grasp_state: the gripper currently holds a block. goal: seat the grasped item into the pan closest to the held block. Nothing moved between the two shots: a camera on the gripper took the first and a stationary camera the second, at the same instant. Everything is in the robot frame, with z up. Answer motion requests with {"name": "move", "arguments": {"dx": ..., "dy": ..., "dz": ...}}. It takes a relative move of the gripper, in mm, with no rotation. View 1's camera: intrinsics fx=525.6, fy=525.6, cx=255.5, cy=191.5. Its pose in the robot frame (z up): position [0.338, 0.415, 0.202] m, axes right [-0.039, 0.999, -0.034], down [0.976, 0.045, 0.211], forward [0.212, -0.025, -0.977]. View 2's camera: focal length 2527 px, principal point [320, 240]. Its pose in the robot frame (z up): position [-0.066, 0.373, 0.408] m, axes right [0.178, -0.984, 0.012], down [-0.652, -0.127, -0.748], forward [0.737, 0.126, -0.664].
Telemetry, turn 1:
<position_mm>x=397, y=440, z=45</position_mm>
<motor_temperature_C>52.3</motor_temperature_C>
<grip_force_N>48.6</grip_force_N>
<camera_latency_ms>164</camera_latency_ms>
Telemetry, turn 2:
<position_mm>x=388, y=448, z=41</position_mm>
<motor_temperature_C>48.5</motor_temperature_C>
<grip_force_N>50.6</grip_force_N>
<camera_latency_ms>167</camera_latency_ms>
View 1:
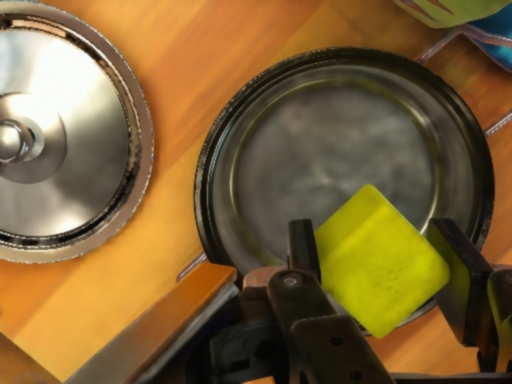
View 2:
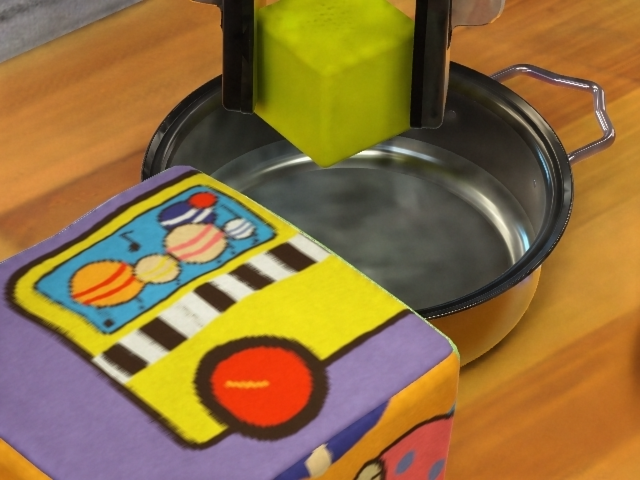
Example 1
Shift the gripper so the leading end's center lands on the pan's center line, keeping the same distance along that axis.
{"name": "move", "arguments": {"dx": -12, "dy": -7, "dz": 0}}
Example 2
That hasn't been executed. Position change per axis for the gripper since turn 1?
x=-9, y=8, z=-4
